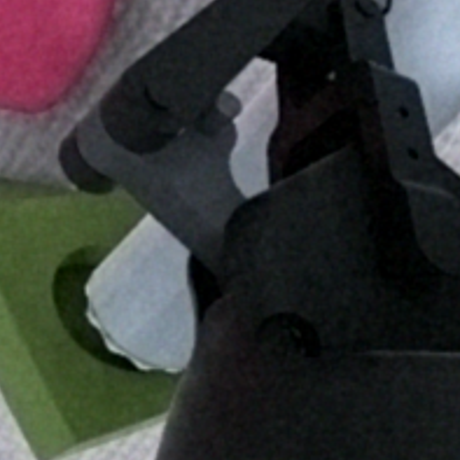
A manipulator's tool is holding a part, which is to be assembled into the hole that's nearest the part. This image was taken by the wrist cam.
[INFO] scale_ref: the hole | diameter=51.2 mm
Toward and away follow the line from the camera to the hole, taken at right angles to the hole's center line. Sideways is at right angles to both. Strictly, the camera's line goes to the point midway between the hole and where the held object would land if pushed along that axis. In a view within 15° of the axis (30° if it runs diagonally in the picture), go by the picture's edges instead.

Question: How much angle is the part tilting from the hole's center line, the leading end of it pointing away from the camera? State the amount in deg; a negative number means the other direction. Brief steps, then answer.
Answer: Leading end at (142,318)
50 mm back along its center line: (223,241)
If it were straight, that would be at (218,255)
The difference has a component of 15.1 px farther from the camera
At about 2.16 px/mm, that's 15.1 / 2.16 = 7.0 mm
Its rear end leans asin(7.0 / 50) = 8° that way, so its leading end points closer to the camera
Answer: -8
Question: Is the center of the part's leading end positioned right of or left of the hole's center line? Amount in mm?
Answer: 8.0 mm right
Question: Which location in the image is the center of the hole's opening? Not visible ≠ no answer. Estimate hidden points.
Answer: (121,306)
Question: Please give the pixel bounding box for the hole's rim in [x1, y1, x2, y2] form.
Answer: [52, 244, 185, 371]
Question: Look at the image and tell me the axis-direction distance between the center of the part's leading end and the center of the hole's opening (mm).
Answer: 5.0
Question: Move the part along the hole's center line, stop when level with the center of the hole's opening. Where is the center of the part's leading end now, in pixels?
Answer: (136,323)
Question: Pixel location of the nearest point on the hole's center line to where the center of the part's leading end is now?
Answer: (127,301)
